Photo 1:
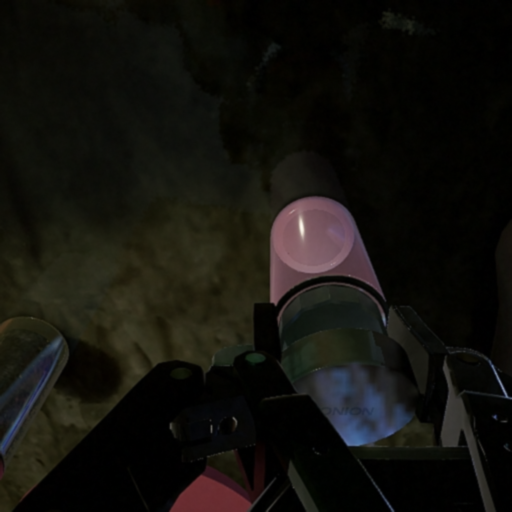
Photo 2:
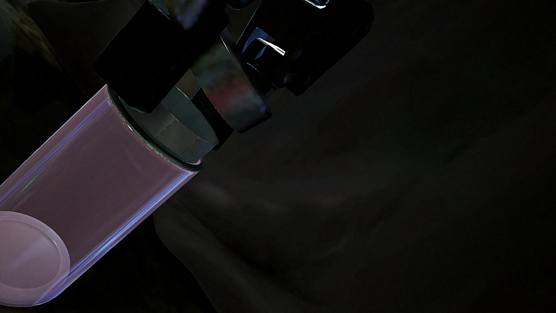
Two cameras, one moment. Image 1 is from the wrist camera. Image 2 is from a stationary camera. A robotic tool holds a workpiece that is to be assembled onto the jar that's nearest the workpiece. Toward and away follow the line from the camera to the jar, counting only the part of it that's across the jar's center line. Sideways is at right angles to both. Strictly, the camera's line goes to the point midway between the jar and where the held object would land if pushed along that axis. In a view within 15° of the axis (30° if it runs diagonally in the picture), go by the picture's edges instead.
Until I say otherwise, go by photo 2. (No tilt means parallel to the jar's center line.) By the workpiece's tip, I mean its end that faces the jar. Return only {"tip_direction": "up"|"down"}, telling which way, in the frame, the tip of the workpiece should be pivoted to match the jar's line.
{"tip_direction": "down"}

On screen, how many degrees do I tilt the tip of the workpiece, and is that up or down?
11°, down

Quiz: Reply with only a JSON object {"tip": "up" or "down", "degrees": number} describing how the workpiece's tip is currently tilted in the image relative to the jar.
{"tip": "up", "degrees": 11}
